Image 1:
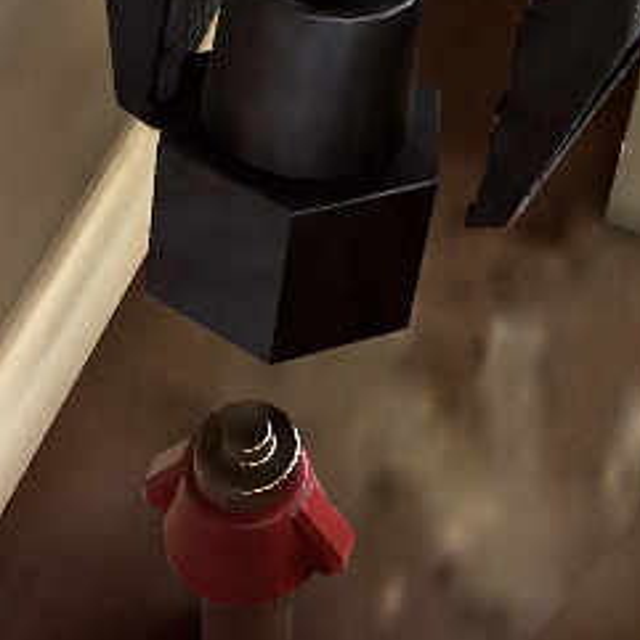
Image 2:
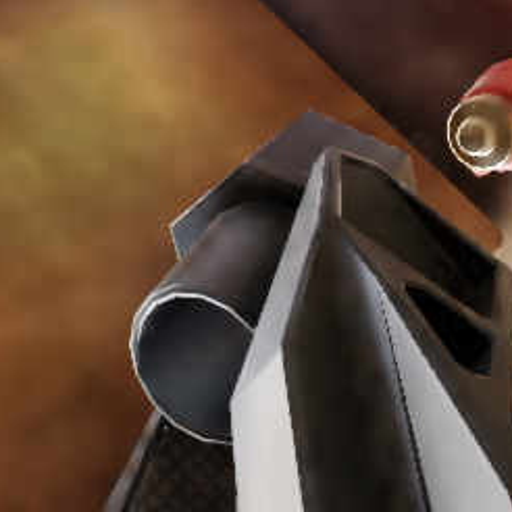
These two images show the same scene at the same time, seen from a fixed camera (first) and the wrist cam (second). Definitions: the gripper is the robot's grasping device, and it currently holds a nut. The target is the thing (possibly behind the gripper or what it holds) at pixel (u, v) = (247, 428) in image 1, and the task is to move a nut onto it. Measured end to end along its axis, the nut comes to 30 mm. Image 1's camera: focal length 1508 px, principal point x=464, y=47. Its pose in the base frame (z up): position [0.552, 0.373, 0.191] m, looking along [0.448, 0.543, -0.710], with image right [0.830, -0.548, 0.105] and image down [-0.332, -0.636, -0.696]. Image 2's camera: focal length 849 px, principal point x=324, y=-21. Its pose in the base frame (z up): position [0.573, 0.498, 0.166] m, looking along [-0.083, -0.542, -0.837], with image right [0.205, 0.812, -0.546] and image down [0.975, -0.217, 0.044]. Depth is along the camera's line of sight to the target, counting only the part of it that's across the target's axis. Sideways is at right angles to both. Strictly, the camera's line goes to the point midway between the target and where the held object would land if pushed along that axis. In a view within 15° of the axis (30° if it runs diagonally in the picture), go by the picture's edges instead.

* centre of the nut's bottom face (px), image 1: x=284, y=264
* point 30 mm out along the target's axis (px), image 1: x=248, y=252
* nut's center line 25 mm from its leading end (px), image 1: x=320, y=19
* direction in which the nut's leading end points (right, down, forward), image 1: [-0.18, 0.83, 0.53]
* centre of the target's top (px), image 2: x=470, y=139
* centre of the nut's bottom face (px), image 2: x=332, y=210
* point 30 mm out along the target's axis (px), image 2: x=365, y=191
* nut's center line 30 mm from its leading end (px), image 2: x=202, y=367
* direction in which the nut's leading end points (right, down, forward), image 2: [0.37, -0.19, 0.91]
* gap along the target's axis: 31.8 mm
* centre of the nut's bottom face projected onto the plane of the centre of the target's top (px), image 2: x=449, y=151
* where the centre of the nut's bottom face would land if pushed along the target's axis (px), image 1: x=277, y=451
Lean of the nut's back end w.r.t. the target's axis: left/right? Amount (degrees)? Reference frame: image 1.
right, 5 degrees
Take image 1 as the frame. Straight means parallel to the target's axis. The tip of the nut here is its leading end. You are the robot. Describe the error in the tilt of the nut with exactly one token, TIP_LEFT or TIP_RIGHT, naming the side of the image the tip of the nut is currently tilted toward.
TIP_LEFT
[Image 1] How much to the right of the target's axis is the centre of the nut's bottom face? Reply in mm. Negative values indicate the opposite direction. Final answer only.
3.1
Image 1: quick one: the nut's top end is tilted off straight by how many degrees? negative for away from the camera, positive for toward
-13°
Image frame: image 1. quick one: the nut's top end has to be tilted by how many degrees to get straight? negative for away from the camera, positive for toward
+13°
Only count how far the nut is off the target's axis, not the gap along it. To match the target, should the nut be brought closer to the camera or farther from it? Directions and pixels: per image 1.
Farther
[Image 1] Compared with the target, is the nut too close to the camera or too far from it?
Too close
